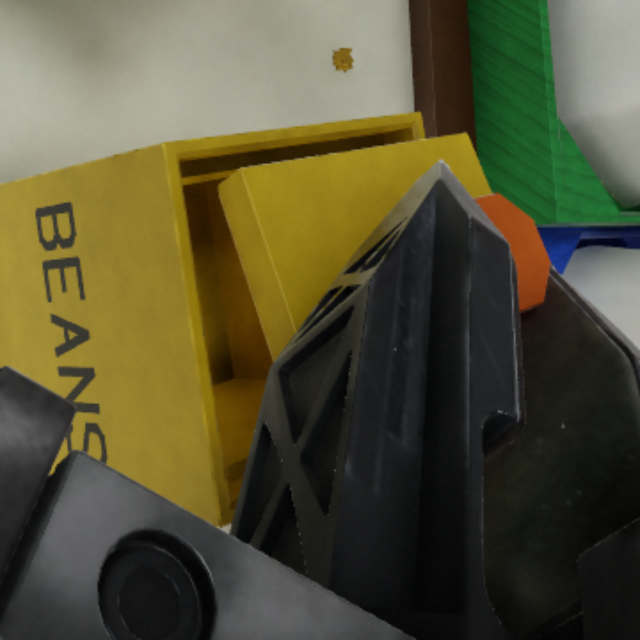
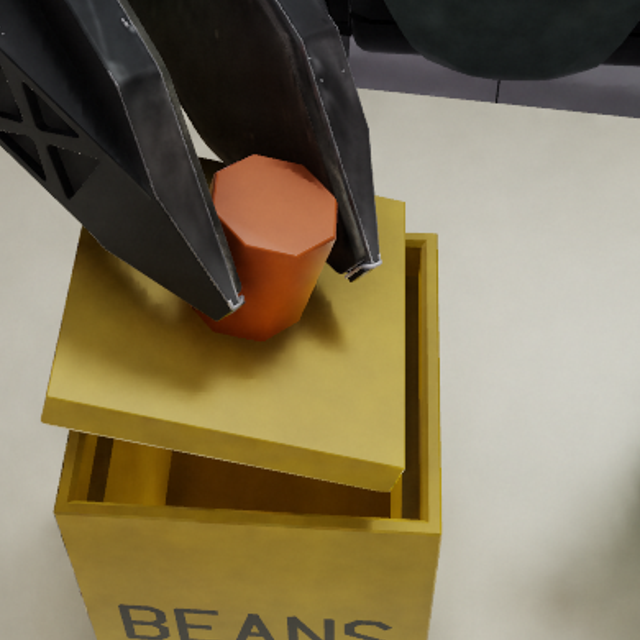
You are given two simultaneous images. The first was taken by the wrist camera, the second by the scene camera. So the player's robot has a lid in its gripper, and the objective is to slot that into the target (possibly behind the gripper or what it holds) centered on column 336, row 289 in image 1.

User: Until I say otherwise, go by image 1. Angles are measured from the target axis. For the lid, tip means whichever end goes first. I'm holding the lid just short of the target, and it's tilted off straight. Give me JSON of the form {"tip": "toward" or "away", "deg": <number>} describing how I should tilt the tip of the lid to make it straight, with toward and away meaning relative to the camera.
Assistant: {"tip": "toward", "deg": 4}
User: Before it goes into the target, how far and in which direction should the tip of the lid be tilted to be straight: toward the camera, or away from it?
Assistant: 4° toward the camera
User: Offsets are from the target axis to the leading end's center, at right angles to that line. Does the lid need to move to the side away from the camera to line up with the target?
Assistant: No
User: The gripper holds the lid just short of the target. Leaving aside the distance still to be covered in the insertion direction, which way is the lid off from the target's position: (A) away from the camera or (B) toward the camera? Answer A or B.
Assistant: A
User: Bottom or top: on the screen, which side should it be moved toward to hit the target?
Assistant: top
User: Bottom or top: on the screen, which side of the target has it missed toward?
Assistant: bottom
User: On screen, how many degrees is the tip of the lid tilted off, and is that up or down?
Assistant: 16°, down
